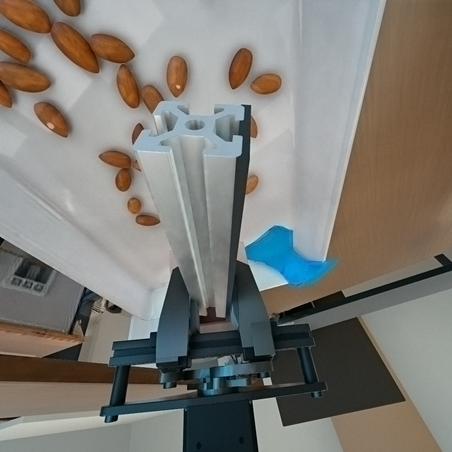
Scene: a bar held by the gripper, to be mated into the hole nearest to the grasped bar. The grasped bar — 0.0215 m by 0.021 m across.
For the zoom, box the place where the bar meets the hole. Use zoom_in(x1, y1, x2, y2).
zoom_in(160, 260, 260, 360)
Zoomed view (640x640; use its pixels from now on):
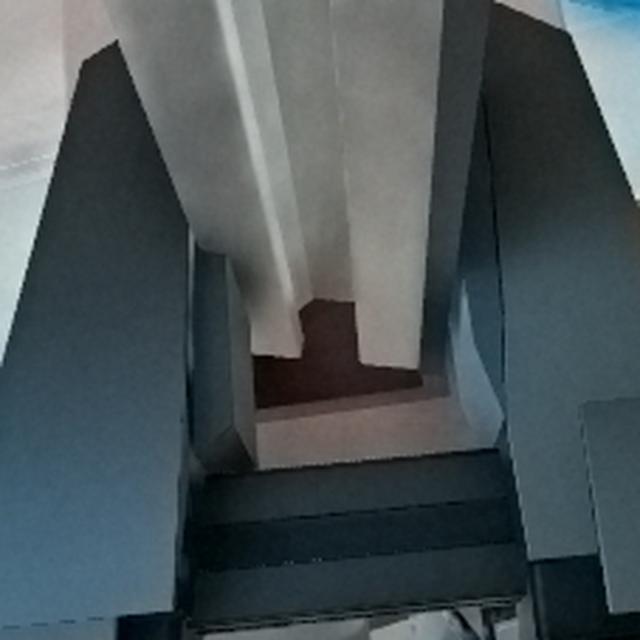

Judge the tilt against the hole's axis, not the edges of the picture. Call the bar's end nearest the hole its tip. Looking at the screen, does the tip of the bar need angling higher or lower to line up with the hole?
Higher

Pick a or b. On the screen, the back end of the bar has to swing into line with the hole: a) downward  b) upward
a

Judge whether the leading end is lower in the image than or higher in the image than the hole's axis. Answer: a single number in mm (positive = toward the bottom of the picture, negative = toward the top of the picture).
-0.3

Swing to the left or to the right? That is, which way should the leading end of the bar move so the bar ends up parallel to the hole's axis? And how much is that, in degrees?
left, 1.9 deg

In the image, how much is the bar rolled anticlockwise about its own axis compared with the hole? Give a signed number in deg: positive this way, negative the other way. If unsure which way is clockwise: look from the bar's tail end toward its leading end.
-14.0

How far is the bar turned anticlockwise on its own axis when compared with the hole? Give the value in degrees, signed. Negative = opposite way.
-14.0

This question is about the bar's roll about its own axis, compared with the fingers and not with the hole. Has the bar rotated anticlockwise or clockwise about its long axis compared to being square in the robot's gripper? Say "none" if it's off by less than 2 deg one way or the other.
clockwise
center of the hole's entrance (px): (314, 289)
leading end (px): (348, 262)
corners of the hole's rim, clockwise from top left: (199, 200), (403, 170), (436, 384), (215, 421)
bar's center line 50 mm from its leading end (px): (331, 67)
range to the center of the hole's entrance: 16.5 cm
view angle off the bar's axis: 16.4 deg
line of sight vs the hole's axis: 9.7 deg

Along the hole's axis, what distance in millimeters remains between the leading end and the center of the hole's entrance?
Can't tell exactly from nearly end-on: about 12 to 29 mm. A look from the side would help.
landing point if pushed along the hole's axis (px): (348, 287)
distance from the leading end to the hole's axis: 3.9 mm
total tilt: 5.9 deg
